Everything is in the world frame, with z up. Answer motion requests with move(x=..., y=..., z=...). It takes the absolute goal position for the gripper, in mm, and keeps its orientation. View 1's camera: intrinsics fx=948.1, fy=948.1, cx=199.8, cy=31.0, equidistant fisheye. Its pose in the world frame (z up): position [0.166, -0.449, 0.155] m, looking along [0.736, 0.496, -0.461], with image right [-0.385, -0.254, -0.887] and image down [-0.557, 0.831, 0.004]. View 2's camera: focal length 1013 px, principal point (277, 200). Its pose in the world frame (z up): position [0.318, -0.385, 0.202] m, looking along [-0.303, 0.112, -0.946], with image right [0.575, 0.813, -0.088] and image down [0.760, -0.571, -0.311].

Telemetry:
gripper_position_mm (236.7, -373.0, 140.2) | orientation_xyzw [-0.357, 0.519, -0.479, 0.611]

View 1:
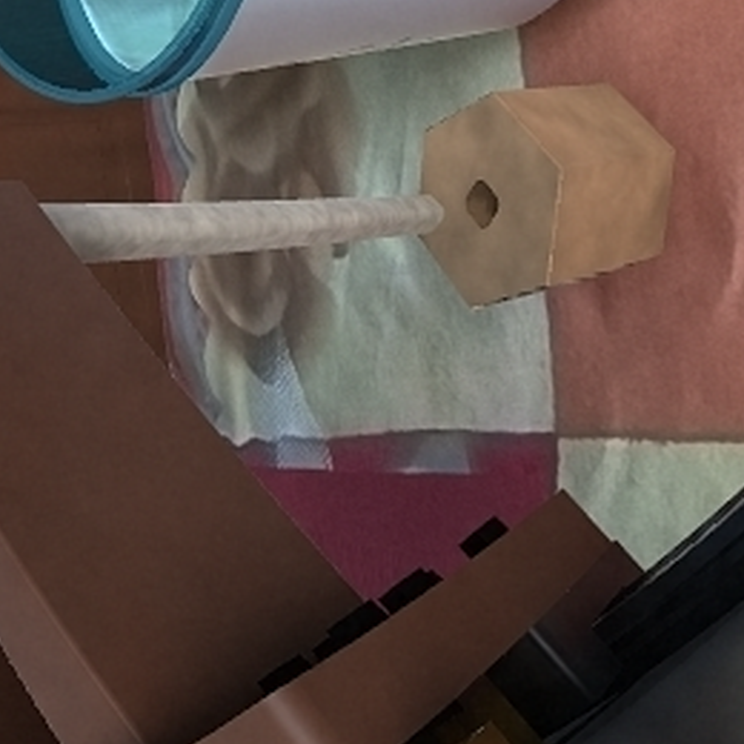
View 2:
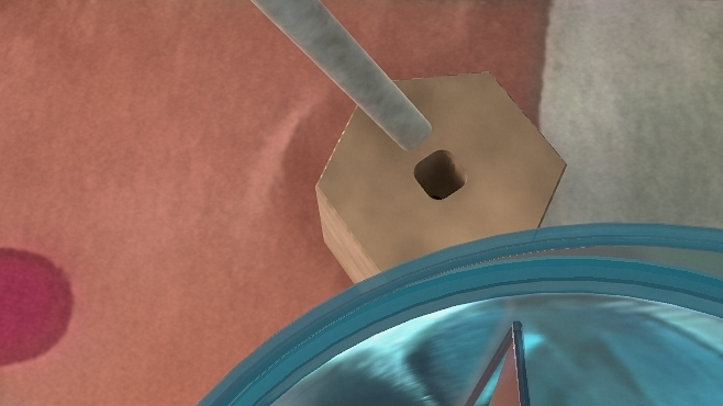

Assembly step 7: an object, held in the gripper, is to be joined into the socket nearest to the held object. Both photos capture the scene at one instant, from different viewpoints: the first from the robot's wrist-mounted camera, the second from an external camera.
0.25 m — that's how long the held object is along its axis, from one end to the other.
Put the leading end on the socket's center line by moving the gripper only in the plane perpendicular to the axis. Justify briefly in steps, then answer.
Now at (236.7, -373.0, 140.2)
Move by (4.4, 4.7, 0.0)
x: 236.7 + 4.4 = 241.1
y: -373.0 + 4.7 = -368.3
z: 140.2 + 0.0 = 140.2
Answer: move(x=241.1, y=-368.3, z=140.2)
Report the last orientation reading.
[-0.357, 0.519, -0.479, 0.611]
